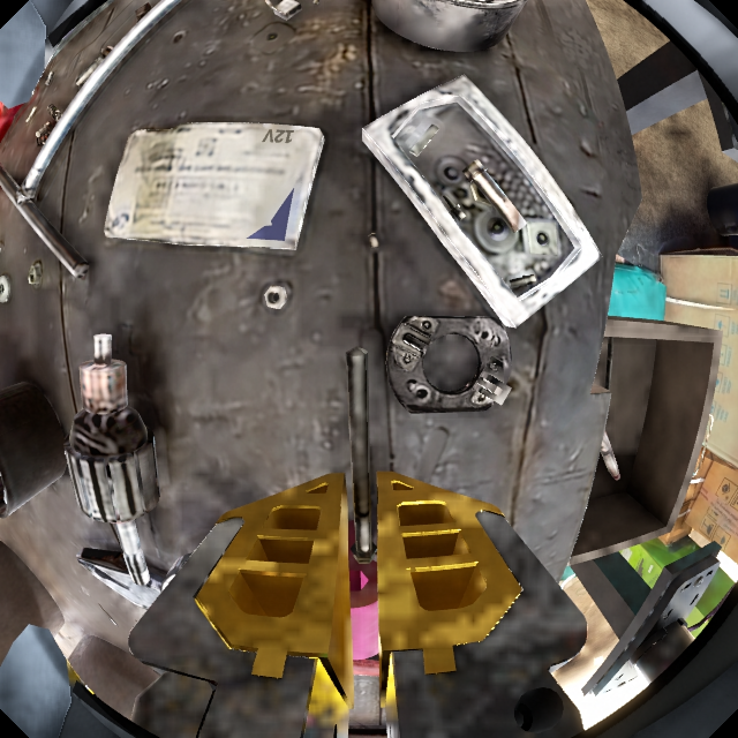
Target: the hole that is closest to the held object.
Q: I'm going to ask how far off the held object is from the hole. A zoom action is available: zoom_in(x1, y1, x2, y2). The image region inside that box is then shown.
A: zoom_in(280, 470, 420, 610)
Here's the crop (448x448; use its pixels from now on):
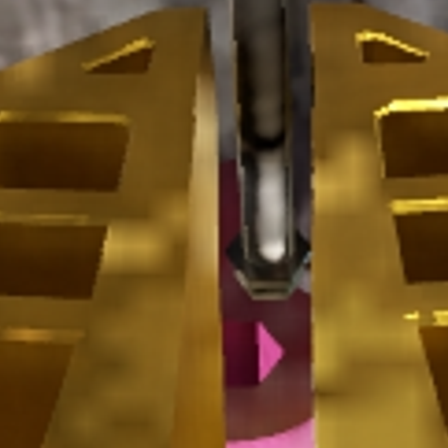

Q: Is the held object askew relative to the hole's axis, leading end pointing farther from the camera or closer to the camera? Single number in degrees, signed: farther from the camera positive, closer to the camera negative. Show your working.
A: Leading end at [270, 275]
30 mm back along its center line: [260, 66]
If it were straight, that would be at [262, 32]
The difference has a component of 29.4 px closer to the camera
At about 5.89 px/mm, that's 29.4 / 5.89 = 5.0 mm
Its back end leans asin(5.0 / 30) = 10° that way, so its leading end points farther from the camera
=> +10

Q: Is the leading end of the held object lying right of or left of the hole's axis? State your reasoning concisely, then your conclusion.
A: Leading end at [270, 275], hole at [230, 352]
Gap along the axis ≈ 10.2 mm
Pushed straight in, it lands at [272, 341]
Its miss has a component of 42.1 px right
Scale that way ≈ 9.42 px/mm
Offset = 42.1 / 9.42 = 4.5 mm
=> right

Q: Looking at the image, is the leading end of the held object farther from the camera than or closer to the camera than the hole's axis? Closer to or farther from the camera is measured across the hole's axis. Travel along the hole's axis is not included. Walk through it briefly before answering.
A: Leading end at [270, 275], hole at [230, 352]
Gap along the axis ≈ 10.2 mm
Pushed straight in, it lands at [272, 341]
Its miss has a component of 9.5 px farther from the camera
Scale that way ≈ 6.47 px/mm
Offset = 9.5 / 6.47 = 1.5 mm
=> farther

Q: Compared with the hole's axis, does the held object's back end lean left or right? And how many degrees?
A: 1 deg left

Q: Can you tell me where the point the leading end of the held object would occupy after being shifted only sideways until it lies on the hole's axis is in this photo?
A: [226, 287]
